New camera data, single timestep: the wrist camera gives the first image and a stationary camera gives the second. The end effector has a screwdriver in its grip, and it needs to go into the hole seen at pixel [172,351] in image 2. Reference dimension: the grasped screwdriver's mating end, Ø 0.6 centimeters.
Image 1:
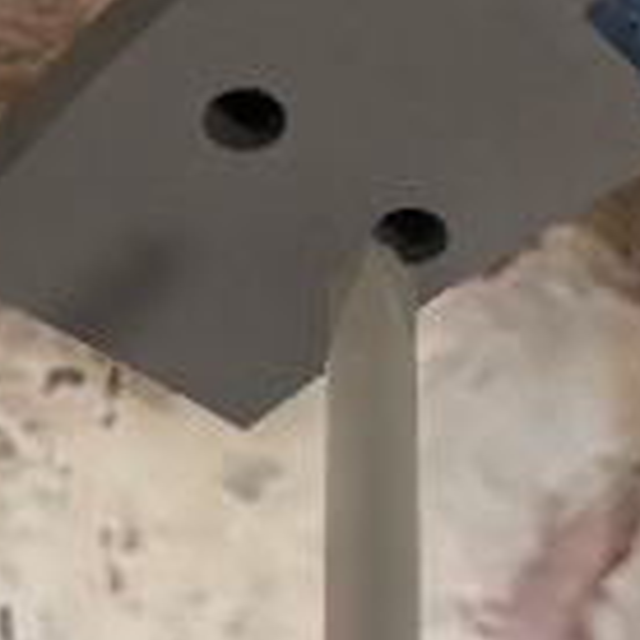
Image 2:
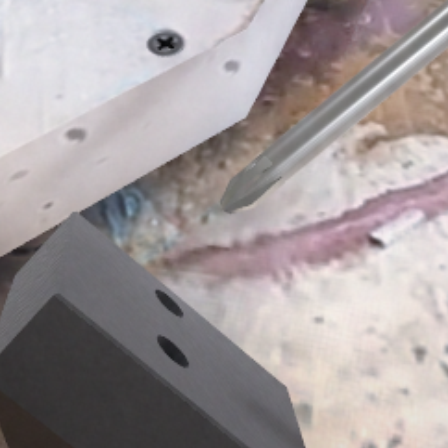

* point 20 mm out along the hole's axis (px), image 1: [230, 256]
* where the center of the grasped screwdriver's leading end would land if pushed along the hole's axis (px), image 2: [135, 304]
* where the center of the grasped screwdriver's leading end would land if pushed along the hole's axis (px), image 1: [370, 108]
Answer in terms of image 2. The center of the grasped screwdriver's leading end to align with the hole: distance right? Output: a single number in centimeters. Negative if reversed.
0.90
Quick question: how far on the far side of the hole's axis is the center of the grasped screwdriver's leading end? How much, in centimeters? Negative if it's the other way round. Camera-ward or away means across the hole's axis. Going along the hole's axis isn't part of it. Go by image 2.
0.38
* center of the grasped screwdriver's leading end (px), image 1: [372, 246]
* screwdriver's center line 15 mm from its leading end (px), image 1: [372, 415]
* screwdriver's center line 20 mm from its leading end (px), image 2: [321, 127]
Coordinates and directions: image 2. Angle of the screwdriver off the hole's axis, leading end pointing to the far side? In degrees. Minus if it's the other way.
-12.6
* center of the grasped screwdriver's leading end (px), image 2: [223, 209]
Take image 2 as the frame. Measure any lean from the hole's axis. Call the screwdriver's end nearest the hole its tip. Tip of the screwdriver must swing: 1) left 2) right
2
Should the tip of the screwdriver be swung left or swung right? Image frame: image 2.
It should be swung right.
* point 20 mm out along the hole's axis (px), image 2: [262, 255]
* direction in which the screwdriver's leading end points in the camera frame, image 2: [-0.77, 0.62, -0.12]
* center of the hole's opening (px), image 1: [244, 120]
